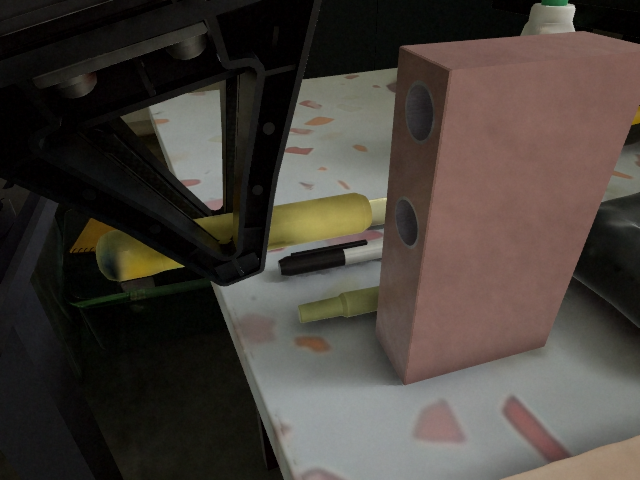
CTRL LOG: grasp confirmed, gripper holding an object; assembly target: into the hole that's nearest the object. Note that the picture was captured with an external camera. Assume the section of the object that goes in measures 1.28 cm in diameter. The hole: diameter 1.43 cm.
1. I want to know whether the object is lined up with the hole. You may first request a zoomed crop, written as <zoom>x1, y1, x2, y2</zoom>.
<zoom>210, 130, 420, 340</zoom>
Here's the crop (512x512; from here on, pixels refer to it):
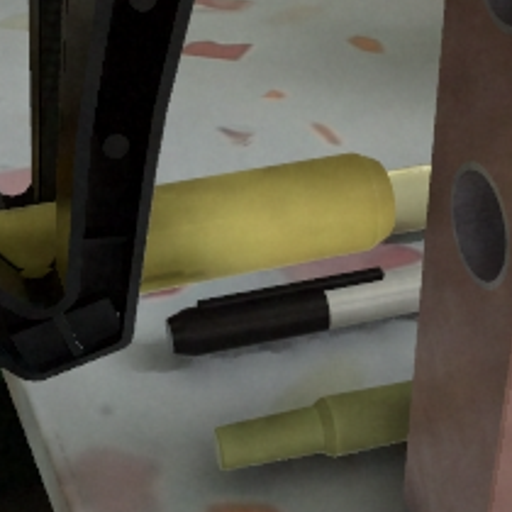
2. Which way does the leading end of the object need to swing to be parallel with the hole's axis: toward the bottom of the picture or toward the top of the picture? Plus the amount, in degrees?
0°
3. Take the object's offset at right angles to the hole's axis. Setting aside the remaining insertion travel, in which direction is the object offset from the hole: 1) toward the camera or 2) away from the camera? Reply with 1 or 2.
2
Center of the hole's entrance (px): (478, 226)
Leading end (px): (380, 197)
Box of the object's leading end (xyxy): [363, 154, 398, 240]
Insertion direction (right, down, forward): [0.95, -0.18, 0.24]
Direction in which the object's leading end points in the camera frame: [0.95, -0.18, 0.26]
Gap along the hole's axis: 10 mm
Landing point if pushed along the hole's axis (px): (450, 185)
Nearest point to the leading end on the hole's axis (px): (406, 239)
